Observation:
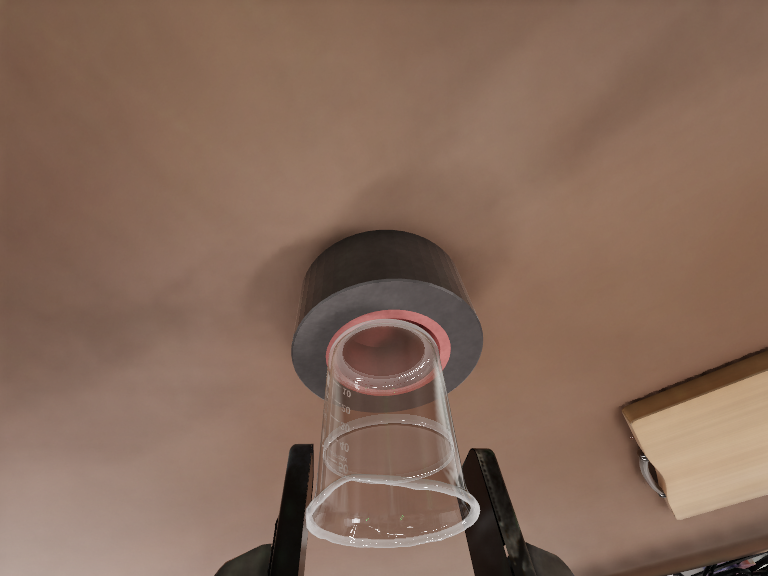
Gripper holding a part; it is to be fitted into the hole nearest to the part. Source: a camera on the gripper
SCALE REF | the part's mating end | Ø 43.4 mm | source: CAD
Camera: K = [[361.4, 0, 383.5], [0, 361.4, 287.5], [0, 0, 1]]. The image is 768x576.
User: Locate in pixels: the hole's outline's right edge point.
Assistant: (440, 351)
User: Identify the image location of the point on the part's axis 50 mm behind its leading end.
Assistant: (390, 482)
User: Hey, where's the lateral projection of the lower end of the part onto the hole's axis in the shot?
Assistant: (389, 365)
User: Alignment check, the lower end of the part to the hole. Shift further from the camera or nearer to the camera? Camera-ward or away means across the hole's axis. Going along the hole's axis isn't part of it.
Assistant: Further
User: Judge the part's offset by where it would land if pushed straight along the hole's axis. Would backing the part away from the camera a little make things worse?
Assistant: No
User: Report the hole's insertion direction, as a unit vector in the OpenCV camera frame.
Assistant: [-0.08, -0.60, 0.80]
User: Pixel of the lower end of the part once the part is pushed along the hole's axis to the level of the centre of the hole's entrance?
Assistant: (382, 343)
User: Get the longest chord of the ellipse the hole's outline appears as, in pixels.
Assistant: 104 px
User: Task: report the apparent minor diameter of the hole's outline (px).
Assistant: 71 px
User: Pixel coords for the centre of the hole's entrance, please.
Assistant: (388, 357)
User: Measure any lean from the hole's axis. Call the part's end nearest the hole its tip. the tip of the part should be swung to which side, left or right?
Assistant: left
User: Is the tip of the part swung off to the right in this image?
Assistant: Yes.
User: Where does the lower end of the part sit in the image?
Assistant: (383, 351)
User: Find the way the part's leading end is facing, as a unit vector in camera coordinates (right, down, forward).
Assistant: [-0.04, -0.65, 0.76]
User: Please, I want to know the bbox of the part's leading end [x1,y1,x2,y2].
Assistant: [333, 315, 433, 380]
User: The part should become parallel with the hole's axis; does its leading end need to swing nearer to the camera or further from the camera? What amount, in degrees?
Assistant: Further, 3°
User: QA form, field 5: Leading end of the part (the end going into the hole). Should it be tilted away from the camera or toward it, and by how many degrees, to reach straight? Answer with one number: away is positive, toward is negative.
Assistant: 3°
